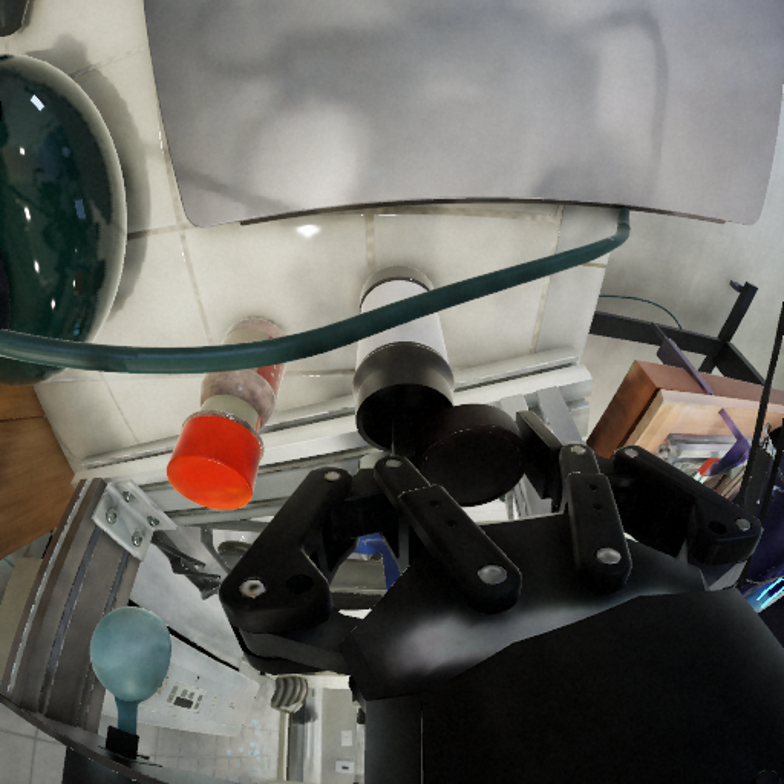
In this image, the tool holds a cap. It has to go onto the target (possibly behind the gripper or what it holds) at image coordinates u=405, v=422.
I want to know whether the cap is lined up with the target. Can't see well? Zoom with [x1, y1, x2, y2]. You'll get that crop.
[240, 310, 570, 640]
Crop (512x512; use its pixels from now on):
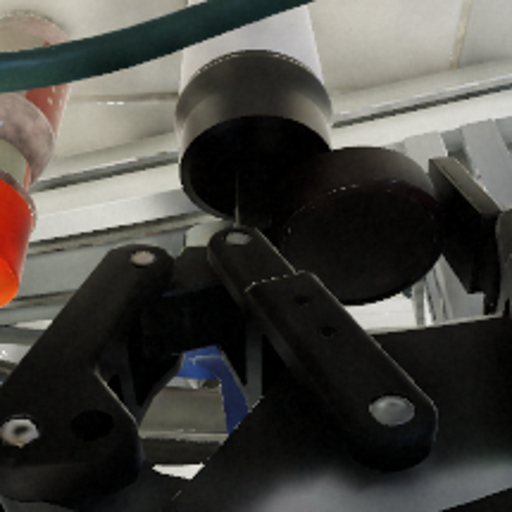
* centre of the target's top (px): (257,175)
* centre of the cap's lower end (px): (352,214)
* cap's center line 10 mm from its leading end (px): (358,240)
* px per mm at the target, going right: 3.9
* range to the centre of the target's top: 16.1 cm
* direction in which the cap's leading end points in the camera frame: [-0.01, -0.56, 0.83]
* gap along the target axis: 6.3 mm
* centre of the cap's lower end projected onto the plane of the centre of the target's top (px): (348,196)
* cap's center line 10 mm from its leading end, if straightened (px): (358,243)
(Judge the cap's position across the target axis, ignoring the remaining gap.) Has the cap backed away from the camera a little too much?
Yes
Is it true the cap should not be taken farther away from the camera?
Yes
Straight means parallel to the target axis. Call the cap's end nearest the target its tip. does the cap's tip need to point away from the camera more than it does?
no
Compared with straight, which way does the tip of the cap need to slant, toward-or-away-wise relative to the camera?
Toward the camera
